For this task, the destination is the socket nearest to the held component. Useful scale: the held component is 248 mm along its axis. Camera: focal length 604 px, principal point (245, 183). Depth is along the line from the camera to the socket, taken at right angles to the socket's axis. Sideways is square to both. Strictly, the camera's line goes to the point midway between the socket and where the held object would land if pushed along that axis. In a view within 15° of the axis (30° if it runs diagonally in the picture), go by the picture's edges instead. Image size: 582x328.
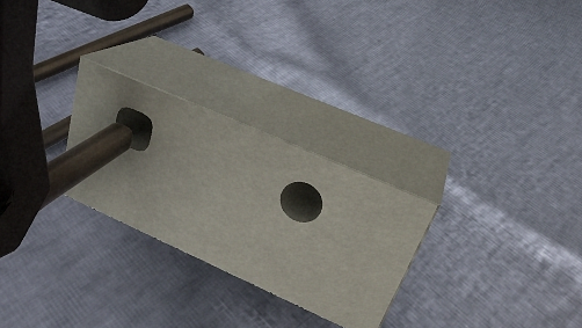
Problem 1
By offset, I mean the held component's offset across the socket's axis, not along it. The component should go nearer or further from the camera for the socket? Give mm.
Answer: Nearer, 3 mm.
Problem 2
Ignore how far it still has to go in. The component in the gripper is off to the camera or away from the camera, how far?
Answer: Away from the camera, 3 mm.
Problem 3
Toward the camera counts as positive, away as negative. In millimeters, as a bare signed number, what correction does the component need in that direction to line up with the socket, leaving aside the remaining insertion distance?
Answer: 3
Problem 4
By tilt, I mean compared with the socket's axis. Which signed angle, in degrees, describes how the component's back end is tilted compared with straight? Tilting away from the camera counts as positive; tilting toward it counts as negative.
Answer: +2.9°
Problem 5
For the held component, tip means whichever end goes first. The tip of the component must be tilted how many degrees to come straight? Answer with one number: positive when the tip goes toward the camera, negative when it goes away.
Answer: -2.9°
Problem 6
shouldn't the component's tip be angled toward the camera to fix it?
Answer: no
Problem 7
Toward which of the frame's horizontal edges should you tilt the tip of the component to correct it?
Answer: Toward the bottom edge
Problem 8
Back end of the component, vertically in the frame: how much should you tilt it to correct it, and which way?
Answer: 3.3°, up
